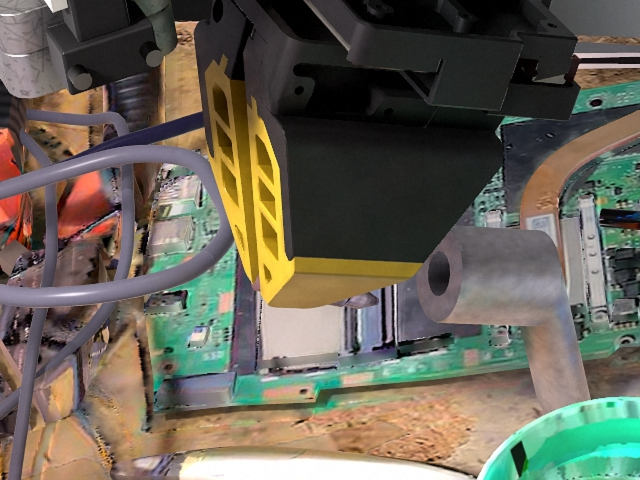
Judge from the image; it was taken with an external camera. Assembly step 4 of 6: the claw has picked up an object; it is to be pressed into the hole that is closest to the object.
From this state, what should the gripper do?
Swing the object's tail end 7° down in the image and 7° farther from the camera, pivoting on its leading end. Move the object 7.9 mm up in the image and 4.8 mm closer to the camera. Then push it straight in.
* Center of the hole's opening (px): [438, 273]
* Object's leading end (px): [376, 301]
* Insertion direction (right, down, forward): [0.90, 0.05, 0.43]
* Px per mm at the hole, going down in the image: 3.8
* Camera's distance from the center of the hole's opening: 66.4 cm
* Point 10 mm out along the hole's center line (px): [405, 272]
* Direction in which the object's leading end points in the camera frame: [0.83, 0.17, 0.53]
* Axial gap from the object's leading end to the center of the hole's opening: 15.4 mm
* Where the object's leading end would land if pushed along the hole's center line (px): [428, 303]
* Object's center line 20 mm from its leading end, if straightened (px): [307, 298]
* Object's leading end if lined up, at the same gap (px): [386, 271]
